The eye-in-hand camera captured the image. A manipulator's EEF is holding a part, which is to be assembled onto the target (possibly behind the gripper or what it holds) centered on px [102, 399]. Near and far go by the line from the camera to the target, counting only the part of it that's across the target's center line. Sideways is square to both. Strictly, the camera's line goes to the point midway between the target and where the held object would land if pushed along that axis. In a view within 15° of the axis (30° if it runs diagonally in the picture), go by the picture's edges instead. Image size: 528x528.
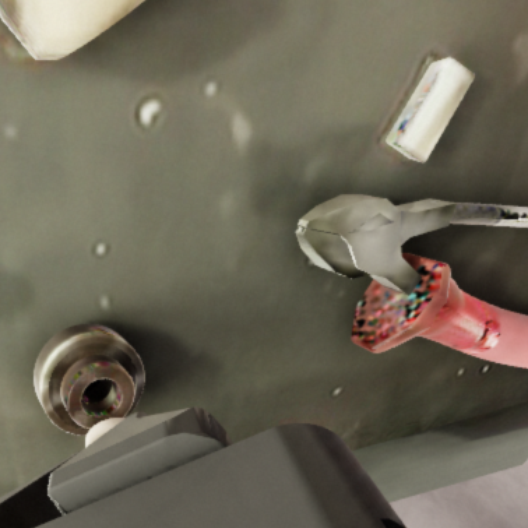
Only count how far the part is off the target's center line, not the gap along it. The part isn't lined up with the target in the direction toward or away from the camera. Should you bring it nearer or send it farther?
Nearer
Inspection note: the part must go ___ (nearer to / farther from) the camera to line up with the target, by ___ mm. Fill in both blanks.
Nearer to, 8.8 mm
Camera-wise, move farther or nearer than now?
Nearer
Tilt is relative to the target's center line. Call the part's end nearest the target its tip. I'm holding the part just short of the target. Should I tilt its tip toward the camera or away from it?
Away from the camera.
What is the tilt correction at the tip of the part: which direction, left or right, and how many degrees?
Left, 16°
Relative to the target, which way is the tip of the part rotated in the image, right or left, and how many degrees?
Right, 16 degrees
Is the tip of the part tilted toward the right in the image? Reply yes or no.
yes
